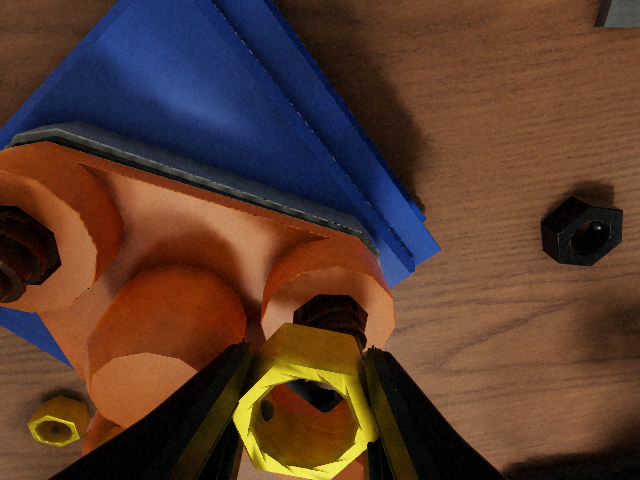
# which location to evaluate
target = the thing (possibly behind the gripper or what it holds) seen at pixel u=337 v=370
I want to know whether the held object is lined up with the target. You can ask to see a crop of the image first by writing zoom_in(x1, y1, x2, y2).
zoom_in(190, 270, 390, 470)
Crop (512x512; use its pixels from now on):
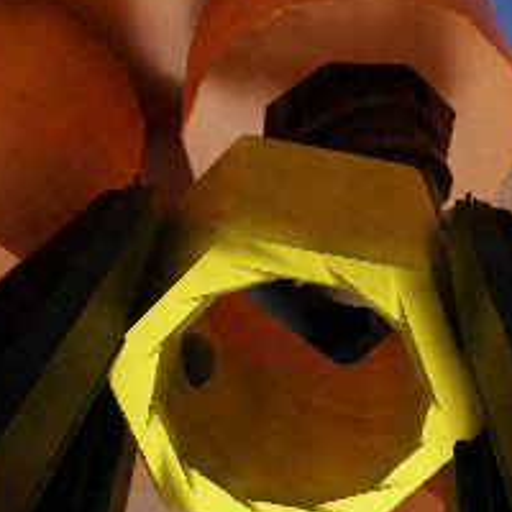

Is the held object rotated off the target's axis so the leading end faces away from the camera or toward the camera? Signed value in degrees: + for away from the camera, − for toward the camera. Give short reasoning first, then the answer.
Leading end at (301, 276)
10 mm back along its center line: (295, 346)
If it were straight, that would be at (307, 363)
The difference has a component of 15.9 px toward the camera
At about 7.39 px/mm, that's 15.9 / 7.39 = 2.2 mm
Its tail end leans asin(2.2 / 10) = 13° that way, so its leading end points away from the camera
Final answer: 13

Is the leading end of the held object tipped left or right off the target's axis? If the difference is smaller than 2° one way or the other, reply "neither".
Right

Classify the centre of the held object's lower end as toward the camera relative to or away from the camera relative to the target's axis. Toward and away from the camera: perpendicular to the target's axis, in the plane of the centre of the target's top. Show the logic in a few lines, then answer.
Leading end at (301, 276), target at (376, 257)
Gap along the axis ≈ 4.7 mm
Pushed straight on, it lands at (299, 241)
Its miss has a component of 25.7 px toward the camera
Scale that way ≈ 6.79 px/mm
Offset = 25.7 / 6.79 = 3.8 mm
Final answer: Toward
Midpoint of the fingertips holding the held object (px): (304, 247)
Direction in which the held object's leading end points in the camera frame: [0.02, -0.27, 0.96]
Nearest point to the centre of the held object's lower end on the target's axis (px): (382, 293)
